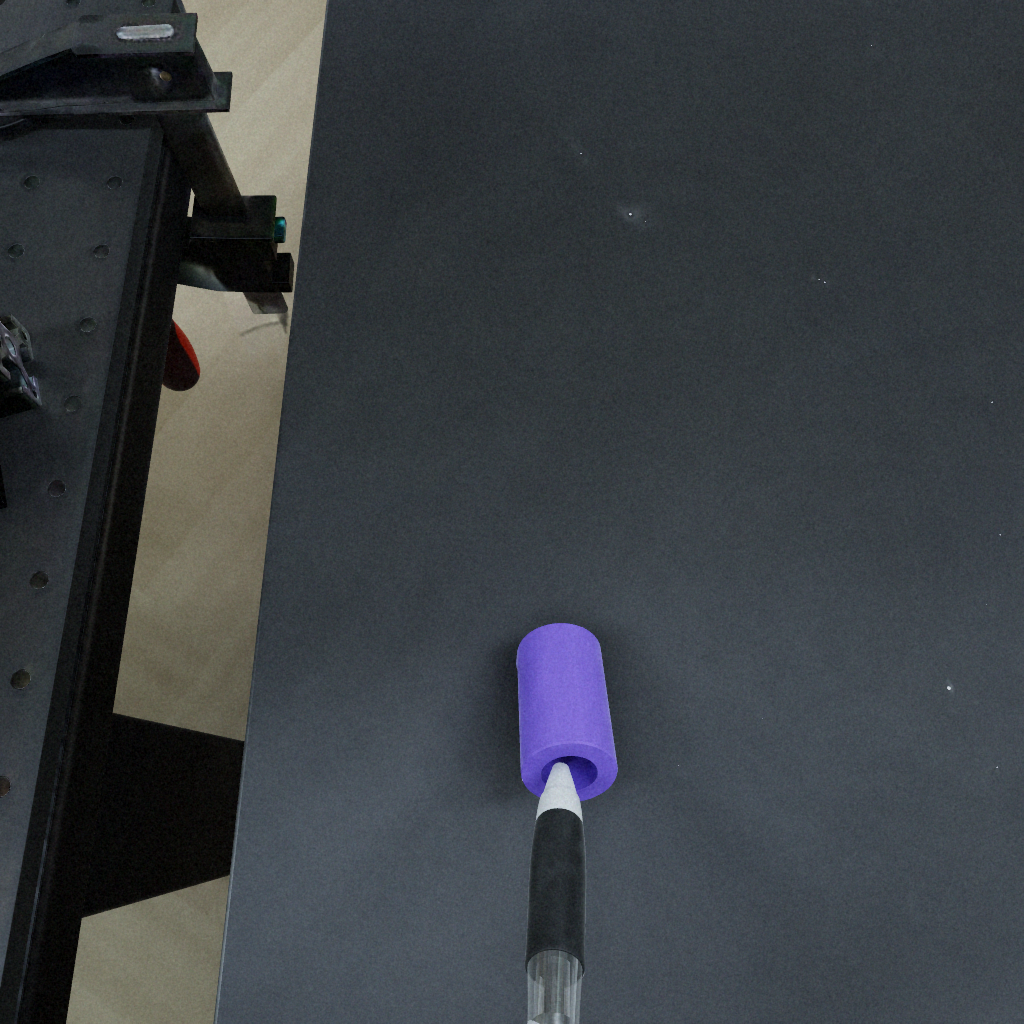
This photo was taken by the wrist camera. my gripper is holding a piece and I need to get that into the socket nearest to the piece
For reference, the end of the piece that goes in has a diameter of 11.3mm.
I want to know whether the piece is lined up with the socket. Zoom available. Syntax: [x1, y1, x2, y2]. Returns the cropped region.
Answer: [410, 690, 690, 970]
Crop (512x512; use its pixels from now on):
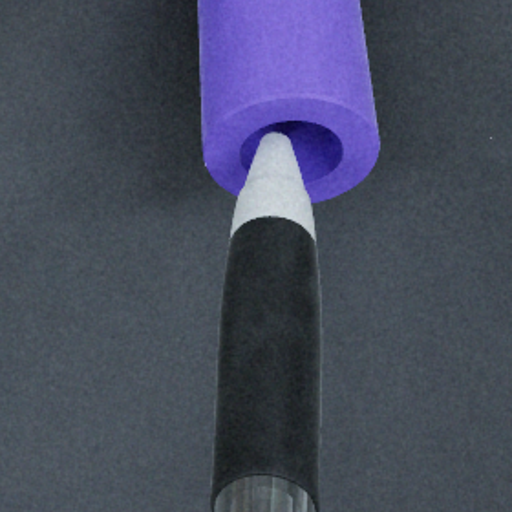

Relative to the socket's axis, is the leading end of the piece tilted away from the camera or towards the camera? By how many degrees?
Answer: away, 12 degrees

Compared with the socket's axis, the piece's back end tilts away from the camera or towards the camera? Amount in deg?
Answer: towards, 12 degrees

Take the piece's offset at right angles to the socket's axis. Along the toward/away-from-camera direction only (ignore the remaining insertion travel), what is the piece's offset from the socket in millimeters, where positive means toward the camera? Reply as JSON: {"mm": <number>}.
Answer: {"mm": 4}

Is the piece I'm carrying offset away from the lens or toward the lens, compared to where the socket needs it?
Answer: It's offset toward the lens.

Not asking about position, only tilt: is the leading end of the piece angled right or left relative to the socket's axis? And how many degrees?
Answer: right, 4 degrees

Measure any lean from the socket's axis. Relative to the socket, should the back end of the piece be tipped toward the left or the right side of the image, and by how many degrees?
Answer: Toward the right side, 4 degrees

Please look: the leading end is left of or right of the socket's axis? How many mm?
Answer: left, 2 mm

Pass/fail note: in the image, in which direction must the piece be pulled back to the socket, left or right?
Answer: Right
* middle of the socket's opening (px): (291, 153)
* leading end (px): (275, 142)
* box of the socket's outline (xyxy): [239, 120, 343, 185]
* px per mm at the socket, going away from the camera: 4.6
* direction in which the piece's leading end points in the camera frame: [0.07, -0.41, 0.91]
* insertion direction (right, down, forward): [-0.02, -0.59, 0.81]
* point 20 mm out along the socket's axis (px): (303, 290)
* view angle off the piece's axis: 41 degrees
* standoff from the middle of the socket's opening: 1 mm
